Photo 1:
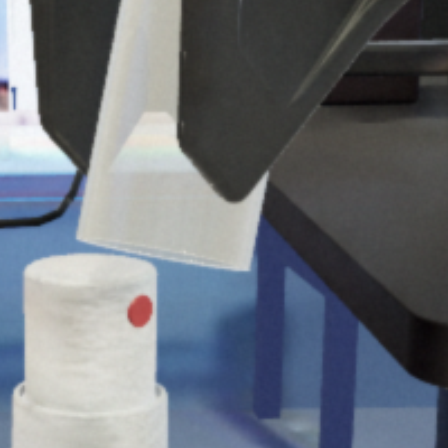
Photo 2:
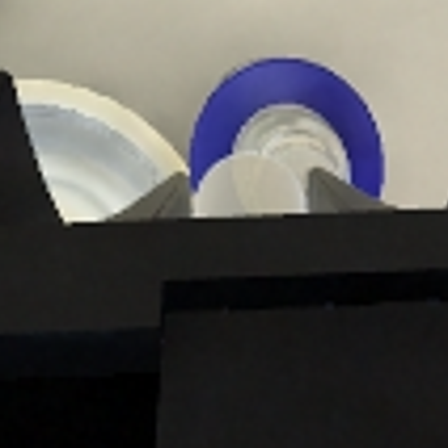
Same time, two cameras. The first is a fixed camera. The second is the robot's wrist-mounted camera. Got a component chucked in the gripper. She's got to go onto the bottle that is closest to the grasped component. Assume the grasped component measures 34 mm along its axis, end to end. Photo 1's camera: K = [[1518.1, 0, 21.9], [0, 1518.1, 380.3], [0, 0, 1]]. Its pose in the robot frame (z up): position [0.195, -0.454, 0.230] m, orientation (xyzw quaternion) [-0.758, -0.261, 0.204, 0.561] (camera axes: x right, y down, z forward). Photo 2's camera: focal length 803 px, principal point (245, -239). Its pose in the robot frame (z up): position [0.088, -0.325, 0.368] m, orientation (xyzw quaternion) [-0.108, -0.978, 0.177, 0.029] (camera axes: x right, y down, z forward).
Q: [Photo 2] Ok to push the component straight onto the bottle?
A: Not yet. Swing the component's rear end 14 degrees toward the top of the picture, pivoting on its leading end. Shift the component 10.4 mm to the right and 3.0 mm toward the top of the picture. Then guide it straight on.
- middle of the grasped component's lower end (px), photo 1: (162, 254)
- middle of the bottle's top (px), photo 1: (90, 266)
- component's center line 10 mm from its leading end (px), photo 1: (177, 175)
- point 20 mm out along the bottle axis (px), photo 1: (89, 111)
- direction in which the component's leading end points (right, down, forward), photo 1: [-0.17, 0.97, 0.15]
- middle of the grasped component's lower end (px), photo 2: (249, 211)
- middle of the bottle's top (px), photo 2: (301, 191)
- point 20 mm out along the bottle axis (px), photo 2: (310, 209)
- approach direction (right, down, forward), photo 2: [-0.02, 0.35, 0.94]
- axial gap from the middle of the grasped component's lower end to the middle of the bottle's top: 2.7 mm
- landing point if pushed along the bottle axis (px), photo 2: (249, 208)
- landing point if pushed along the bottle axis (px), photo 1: (162, 275)
